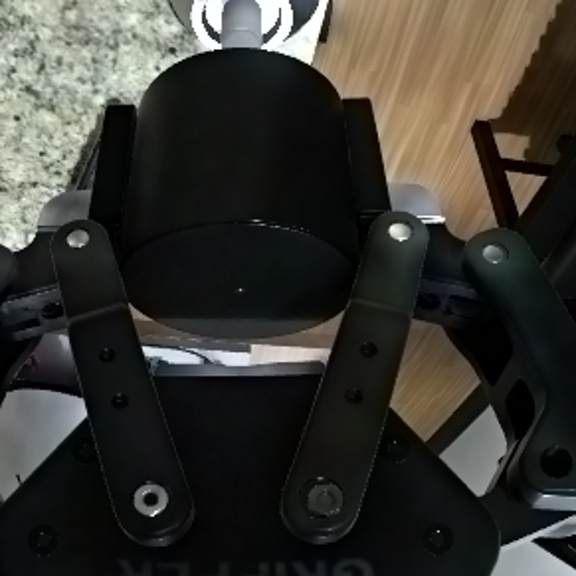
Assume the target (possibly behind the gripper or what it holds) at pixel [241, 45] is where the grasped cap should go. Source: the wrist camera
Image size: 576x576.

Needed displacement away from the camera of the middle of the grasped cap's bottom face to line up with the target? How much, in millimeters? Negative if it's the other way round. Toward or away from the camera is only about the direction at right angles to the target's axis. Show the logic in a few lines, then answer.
Leading end at (241, 124), target at (241, 45)
Gap along the axis ≈ 32.2 mm
Pushed straight on, it lands at (243, 47)
Its miss has a component of 1.4 px away from the camera
Scale that way ≈ 2.85 px/mm
Offset = 1.4 / 2.85 = 0.5 mm
Answer: -0.5
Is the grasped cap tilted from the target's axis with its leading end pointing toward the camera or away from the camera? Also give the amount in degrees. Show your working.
If it were straight, the grasped cap would be seen about 42° from end-on
It's seen about 48° from end-on
Its rear end leans 48 - 42 = 6° away from the camera, so its leading end points toward the camera
Answer: 6° toward
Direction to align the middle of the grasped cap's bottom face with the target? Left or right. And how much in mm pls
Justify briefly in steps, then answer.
Leading end at (241, 124), target at (241, 45)
Gap along the axis ≈ 32.2 mm
Pushed straight on, it lands at (243, 47)
Its miss has a component of 1.7 px right
Scale that way ≈ 3.55 px/mm
Offset = 1.7 / 3.55 = 0.5 mm
Answer: 0.5 mm left
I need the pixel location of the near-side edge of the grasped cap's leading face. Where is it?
(243, 46)
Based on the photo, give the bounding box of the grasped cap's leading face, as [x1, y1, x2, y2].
[138, 47, 345, 186]
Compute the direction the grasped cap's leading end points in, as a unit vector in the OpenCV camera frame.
[0.04, -0.77, 0.64]
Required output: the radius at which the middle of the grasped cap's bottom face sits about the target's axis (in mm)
0.7
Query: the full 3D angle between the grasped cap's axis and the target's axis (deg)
6
